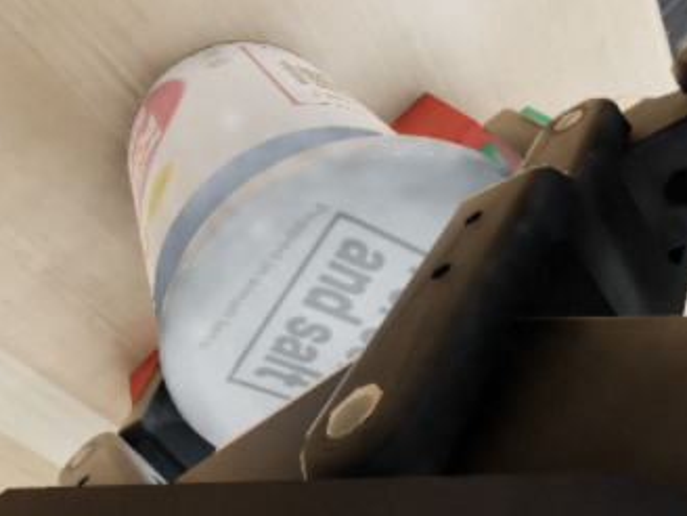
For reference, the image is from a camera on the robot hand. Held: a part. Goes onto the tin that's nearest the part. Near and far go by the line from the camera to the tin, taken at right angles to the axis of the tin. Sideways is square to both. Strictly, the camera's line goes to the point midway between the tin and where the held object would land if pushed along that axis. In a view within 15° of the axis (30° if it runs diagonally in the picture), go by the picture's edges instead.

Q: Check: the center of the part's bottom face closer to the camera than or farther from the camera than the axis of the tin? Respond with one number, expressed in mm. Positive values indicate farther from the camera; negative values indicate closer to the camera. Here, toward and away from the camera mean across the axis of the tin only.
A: -4.1
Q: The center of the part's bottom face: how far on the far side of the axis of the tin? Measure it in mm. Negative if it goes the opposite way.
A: -4.1
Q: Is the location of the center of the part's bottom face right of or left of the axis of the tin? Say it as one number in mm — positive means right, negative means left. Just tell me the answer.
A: +4.7
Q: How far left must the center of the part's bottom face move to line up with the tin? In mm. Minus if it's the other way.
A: +4.7
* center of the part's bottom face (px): (375, 325)
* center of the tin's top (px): (322, 284)
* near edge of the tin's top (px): (235, 154)
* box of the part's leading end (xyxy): [165, 133, 567, 462]
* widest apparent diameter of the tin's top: 327 px
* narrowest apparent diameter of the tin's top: 269 px
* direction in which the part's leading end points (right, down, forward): [-0.18, -0.55, 0.81]
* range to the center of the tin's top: 15.3 cm
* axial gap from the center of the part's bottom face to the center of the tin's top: 27.1 mm
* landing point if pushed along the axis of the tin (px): (331, 260)
